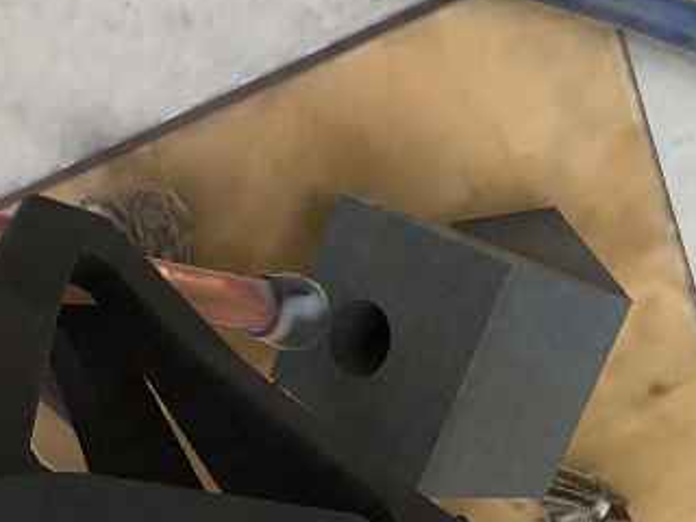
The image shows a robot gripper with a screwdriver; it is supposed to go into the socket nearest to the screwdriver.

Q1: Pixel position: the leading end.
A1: (310, 315)
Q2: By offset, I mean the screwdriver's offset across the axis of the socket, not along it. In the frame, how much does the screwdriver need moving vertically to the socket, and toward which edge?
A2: 2 mm, toward the bottom edge
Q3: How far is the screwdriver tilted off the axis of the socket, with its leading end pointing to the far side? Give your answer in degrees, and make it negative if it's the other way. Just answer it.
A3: -1
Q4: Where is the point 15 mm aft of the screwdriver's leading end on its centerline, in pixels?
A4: (249, 303)
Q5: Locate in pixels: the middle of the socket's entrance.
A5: (358, 337)
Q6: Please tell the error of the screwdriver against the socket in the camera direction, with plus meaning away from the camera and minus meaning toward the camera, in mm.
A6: +4 mm
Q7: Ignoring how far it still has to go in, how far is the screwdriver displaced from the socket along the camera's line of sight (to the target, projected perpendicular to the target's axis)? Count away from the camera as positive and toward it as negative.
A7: +4 mm
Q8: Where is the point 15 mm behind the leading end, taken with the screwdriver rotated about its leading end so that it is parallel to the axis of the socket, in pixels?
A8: (250, 303)
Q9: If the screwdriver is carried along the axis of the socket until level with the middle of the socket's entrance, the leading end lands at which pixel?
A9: (343, 321)
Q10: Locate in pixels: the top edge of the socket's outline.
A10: (364, 298)
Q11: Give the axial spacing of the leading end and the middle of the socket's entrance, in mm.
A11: 9
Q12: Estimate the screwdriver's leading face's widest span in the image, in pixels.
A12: 64
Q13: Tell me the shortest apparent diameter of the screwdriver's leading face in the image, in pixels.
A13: 46
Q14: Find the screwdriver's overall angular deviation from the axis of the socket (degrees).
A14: 1
